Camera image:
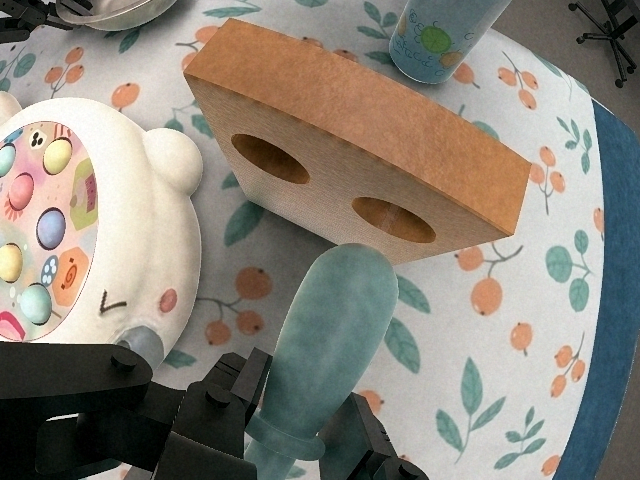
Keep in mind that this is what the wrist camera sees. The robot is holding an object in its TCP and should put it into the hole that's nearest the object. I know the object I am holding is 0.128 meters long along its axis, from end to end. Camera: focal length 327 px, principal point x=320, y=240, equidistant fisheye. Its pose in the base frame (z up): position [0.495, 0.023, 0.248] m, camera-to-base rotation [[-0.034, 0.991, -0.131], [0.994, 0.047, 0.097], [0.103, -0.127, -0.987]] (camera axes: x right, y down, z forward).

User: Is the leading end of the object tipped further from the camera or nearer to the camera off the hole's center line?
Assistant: Further
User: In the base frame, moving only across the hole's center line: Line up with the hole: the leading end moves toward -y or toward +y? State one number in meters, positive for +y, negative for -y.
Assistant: 0.0030
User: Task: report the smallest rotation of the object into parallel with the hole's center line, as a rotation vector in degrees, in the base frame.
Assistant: [5, 10, 1]
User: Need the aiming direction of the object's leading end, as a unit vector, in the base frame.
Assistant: [-0.89, 0.42, -0.19]
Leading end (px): x=369, y=249
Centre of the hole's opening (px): x=392, y=221
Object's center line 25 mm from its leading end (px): x=339, y=316
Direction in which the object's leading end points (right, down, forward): [0.43, -0.83, 0.35]
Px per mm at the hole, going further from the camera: 0.9
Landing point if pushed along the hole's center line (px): x=384, y=217
